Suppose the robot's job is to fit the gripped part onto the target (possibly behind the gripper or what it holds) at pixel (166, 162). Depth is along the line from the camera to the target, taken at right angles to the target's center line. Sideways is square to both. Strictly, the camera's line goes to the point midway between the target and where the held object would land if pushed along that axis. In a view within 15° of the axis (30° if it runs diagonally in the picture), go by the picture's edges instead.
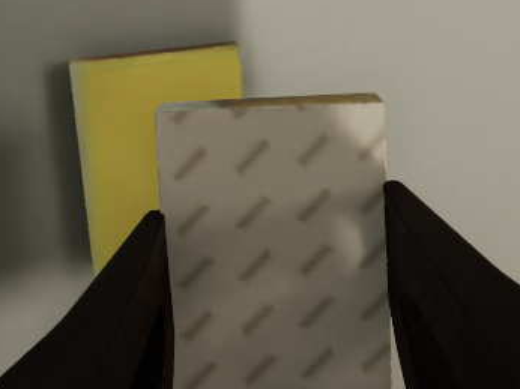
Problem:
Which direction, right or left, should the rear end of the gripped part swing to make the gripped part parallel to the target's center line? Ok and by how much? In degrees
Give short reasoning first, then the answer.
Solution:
Leading end at (274, 240)
10 mm back along its center line: (276, 266)
If it were straight, that would be at (291, 268)
The difference has a component of 13.1 px left
At about 6.44 px/mm, that's 13.1 / 6.44 = 2.0 mm
Its rear end leans asin(2.0 / 10) = 12° that way, so its leading end points right
=> Right, 12 degrees
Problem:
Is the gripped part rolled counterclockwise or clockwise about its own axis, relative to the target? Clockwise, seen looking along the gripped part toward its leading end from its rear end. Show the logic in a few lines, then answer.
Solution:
Across its leading end, its midline runs from (169, 245) to (380, 235)
Matched to the target, that would run from (169, 248) to (380, 232)
So it's rolled about 2° clockwise
=> Clockwise
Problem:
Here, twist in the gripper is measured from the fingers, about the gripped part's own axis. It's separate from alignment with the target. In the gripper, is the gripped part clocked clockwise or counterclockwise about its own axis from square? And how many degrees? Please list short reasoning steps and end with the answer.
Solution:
Across its leading end, its midline runs from (169, 245) to (380, 235)
Square in the fingers, that would run from (169, 247) to (380, 233)
So it's rolled about 1° clockwise
=> Clockwise, 1 degree
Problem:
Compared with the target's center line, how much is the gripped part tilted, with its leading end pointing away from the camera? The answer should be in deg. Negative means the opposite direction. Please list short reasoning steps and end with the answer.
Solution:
If it were straight, the gripped part would be seen about 30° from end-on
It's seen about 23° from end-on
Its rear end leans 30 - 23 = 7° closer to the camera, so its leading end points farther from the camera
=> 7
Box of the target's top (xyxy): [68, 47, 255, 277]
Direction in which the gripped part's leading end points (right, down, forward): [0.00, -0.10, 0.99]
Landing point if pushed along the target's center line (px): (224, 156)
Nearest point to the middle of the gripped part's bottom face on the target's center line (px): (196, 250)
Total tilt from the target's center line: 14 degrees
